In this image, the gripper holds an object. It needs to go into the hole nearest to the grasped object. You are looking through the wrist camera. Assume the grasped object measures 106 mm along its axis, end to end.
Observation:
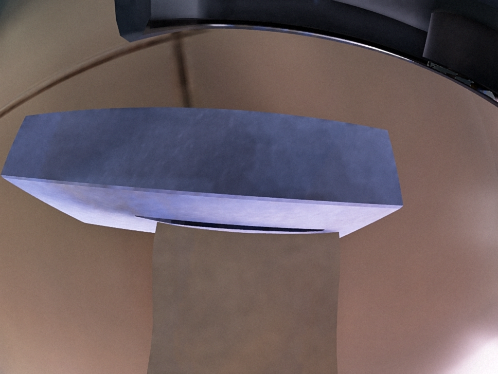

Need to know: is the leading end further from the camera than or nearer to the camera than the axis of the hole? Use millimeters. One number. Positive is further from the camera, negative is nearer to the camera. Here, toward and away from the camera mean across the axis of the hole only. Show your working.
Leading end at (249, 229), hole at (227, 226)
Gap along the axis ≈ 0.2 mm
Pushed straight in, it lands at (249, 228)
Its miss has a component of 0.6 px further from the camera
Scale that way ≈ 0.69 px/mm
Offset = 0.6 / 0.69 = 0.9 mm
=> +0.9

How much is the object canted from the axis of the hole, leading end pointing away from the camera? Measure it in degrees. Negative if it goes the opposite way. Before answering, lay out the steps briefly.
Leading end at (249, 229)
30 mm back along its center line: (243, 329)
If it were straight, that would be at (243, 328)
The difference has a component of 3.0 px nearer to the camera
At about 0.7 px/mm, that's 3.0 / 0.7 = 4.3 mm
Its back end leans asin(4.3 / 30) = 8° that way, so its leading end points further from the camera
=> +8

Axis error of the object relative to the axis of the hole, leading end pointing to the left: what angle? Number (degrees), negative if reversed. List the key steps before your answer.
Leading end at (249, 229)
30 mm back along its center line: (243, 329)
If it were straight, that would be at (243, 328)
The difference has a component of 1.0 px to the left
At about 3.56 px/mm, that's 1.0 / 3.56 = 0.3 mm
Its back end leans asin(0.3 / 30) = 1° that way, so its leading end points to the right
=> -1
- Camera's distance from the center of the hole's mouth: 7.3 cm
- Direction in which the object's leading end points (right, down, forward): [0.05, -0.86, 0.50]
